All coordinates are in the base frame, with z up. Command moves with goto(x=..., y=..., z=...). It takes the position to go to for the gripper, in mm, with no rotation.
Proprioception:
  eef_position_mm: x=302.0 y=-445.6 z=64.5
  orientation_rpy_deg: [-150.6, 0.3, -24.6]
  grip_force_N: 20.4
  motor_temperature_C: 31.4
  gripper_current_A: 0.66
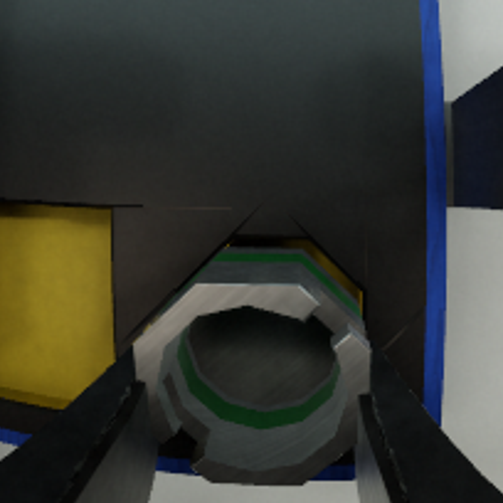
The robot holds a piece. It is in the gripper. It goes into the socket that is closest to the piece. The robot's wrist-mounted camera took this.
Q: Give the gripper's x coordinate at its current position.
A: 302.0 mm
